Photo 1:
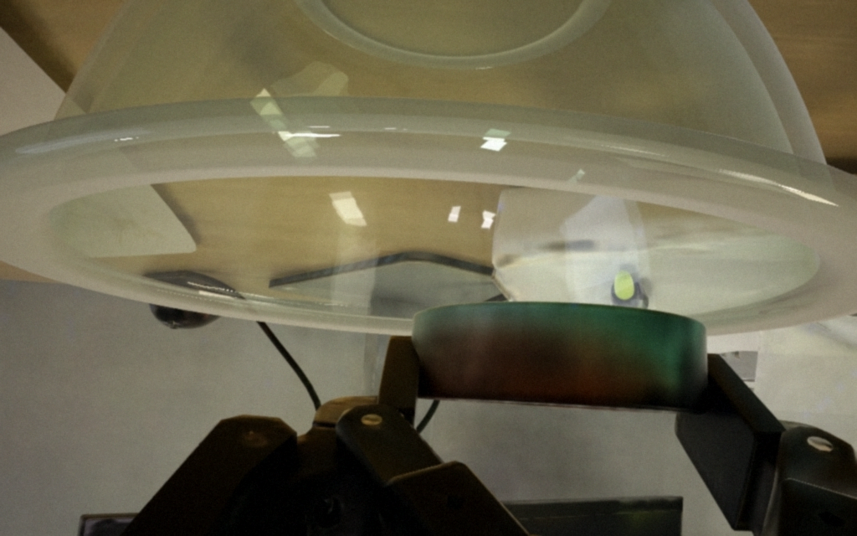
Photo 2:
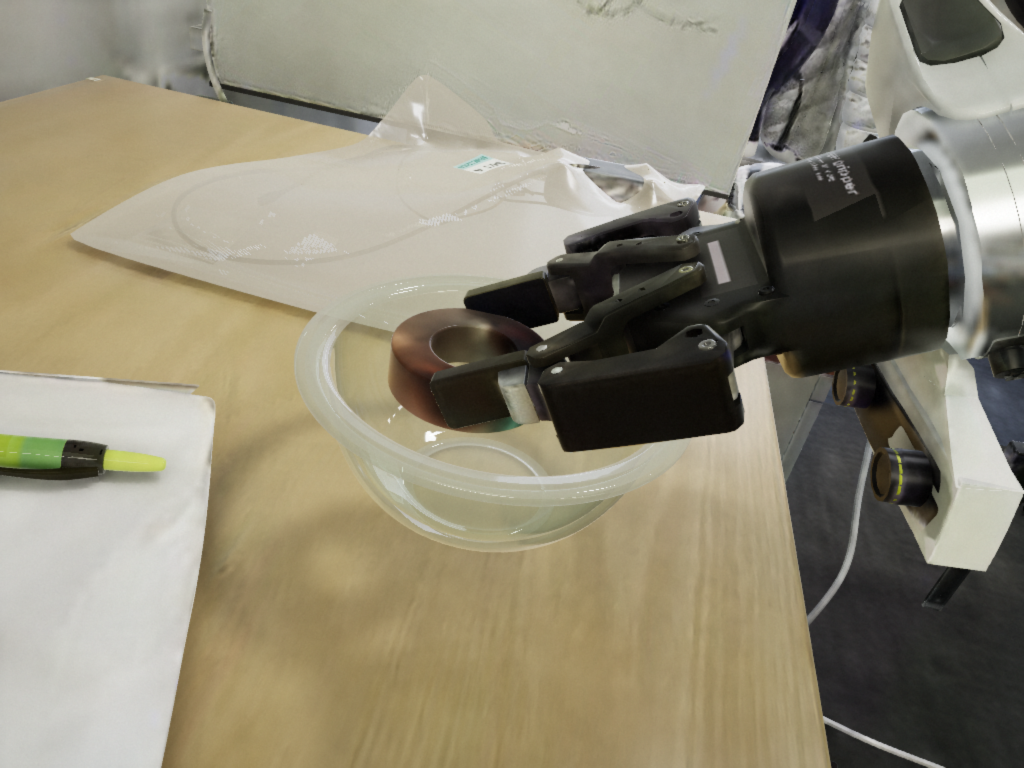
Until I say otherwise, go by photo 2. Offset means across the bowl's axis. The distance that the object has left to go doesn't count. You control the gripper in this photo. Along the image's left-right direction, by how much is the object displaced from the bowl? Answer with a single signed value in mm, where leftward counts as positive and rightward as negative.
+12.4 mm
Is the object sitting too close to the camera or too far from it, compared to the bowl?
Too close
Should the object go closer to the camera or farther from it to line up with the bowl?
Farther
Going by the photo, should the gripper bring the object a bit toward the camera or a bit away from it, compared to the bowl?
A bit away from the camera, 28.5 mm.
